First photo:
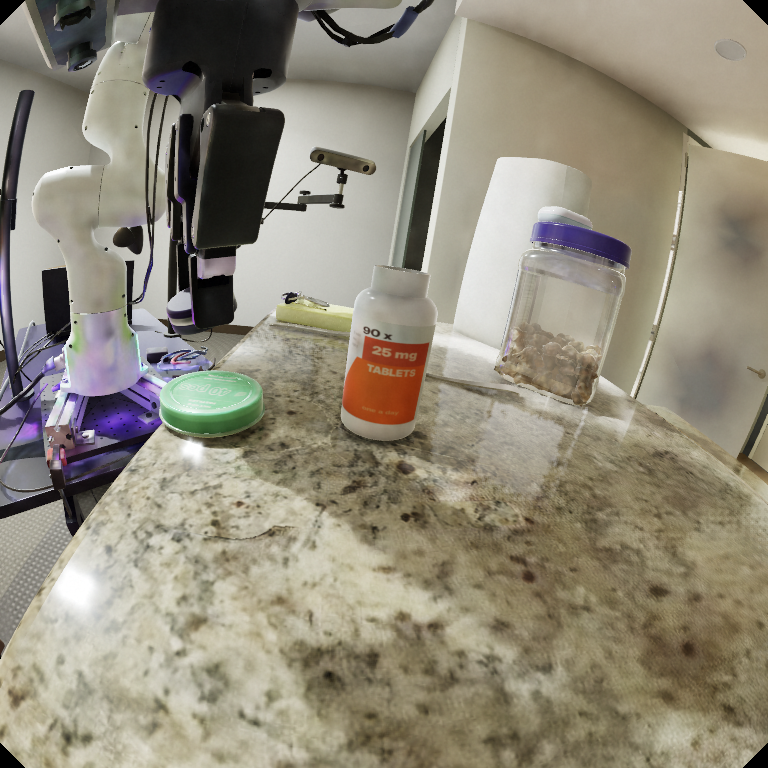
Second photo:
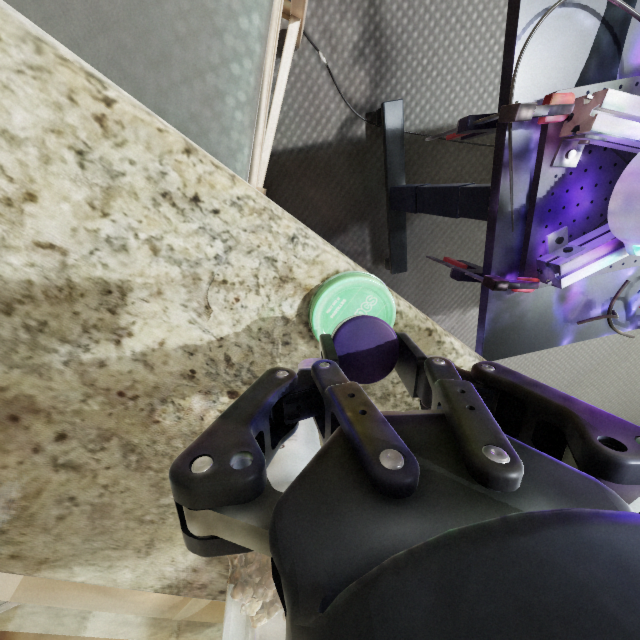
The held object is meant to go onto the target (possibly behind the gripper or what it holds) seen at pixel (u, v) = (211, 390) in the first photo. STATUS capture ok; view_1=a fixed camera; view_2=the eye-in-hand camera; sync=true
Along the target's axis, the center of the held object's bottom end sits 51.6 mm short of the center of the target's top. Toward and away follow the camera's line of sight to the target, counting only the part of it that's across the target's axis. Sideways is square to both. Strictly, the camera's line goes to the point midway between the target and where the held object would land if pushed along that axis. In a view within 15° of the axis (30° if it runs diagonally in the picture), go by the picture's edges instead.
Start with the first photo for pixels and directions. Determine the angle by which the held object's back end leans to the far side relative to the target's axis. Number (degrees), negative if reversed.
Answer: -11
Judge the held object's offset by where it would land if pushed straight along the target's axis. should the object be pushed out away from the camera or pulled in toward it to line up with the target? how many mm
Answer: pushed out away from the camera, 11.1 mm
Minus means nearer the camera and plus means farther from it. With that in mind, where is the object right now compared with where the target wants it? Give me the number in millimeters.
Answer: -11.1 mm
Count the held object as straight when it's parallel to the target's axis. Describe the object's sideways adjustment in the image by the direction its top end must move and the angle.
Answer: Right, 20°
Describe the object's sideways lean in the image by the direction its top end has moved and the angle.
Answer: Left, 20°
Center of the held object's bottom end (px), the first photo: [205, 316]
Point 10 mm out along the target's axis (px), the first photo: [210, 376]
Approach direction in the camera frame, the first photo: [-0.15, 0.92, 0.37]
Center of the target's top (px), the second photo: [354, 319]
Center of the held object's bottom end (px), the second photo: [360, 346]
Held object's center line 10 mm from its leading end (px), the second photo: [364, 349]
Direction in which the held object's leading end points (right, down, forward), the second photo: [-0.05, -0.06, 1.00]
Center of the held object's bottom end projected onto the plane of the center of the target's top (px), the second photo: [342, 313]
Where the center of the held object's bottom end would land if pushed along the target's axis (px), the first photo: [206, 398]
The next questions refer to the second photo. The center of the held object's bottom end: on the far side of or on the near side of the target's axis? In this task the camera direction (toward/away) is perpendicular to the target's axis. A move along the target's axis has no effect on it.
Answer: Near side
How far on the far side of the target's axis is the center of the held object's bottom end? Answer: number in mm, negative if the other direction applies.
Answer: -9.8
